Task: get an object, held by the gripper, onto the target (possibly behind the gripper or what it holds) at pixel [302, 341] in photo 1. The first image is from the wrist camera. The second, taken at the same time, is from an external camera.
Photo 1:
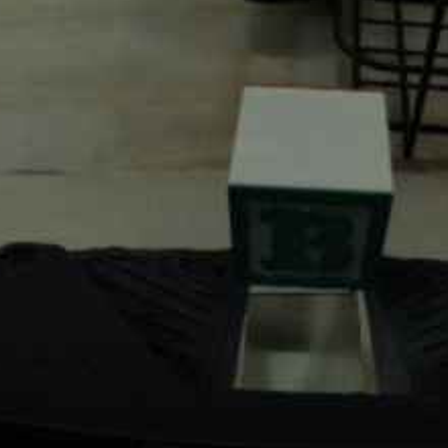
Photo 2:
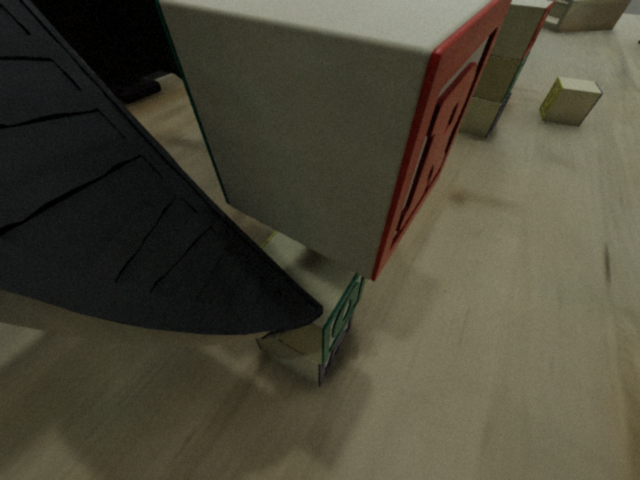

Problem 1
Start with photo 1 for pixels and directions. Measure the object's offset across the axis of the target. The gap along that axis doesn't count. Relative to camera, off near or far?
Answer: Far
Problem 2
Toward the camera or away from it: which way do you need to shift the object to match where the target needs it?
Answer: Toward
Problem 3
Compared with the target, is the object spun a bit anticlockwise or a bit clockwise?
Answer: clockwise
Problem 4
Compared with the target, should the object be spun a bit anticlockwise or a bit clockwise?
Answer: anticlockwise
